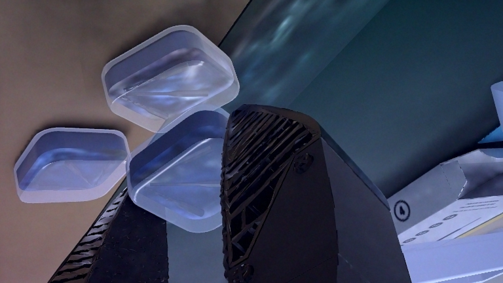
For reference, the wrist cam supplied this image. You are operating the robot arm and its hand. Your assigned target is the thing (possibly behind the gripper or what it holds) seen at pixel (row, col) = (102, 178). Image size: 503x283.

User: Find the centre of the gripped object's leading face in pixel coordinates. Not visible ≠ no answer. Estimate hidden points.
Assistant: [199, 154]
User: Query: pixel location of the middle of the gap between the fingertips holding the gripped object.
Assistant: [195, 151]
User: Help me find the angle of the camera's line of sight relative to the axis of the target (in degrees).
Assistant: 61.2°
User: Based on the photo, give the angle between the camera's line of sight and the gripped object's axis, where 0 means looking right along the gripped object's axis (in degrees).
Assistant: 48.8°
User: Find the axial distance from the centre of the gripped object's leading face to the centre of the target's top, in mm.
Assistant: 20.9 mm
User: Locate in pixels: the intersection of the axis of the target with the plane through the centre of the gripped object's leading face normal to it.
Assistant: [195, 159]
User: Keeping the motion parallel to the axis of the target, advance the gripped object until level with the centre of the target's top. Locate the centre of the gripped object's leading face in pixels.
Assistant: [181, 96]
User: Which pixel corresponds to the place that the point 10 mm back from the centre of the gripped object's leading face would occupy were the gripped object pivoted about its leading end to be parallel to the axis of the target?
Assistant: [208, 183]
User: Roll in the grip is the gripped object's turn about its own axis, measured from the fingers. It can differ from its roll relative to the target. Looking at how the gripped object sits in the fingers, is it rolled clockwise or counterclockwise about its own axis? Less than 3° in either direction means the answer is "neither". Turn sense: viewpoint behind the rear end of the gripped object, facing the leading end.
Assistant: neither
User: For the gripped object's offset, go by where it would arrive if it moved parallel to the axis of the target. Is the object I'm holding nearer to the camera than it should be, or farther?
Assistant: It's nearer than it should be.
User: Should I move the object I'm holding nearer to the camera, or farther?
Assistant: I should move it farther.
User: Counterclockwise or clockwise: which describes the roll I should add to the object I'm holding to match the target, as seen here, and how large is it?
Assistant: Clockwise, 7.5°.
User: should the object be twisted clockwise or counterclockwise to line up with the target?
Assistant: clockwise
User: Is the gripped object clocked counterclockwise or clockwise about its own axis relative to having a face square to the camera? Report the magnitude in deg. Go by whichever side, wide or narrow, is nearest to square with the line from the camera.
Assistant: counterclockwise, 33.9°
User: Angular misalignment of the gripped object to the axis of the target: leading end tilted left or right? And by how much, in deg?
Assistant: right, 4.5°
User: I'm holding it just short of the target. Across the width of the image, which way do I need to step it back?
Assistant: To the left.
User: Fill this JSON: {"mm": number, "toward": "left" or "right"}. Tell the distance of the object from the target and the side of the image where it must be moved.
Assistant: {"mm": 1.6, "toward": "left"}
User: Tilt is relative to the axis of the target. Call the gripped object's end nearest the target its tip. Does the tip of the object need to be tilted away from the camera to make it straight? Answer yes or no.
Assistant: no
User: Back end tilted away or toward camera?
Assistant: toward
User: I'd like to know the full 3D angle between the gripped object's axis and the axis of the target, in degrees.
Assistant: 18.4°
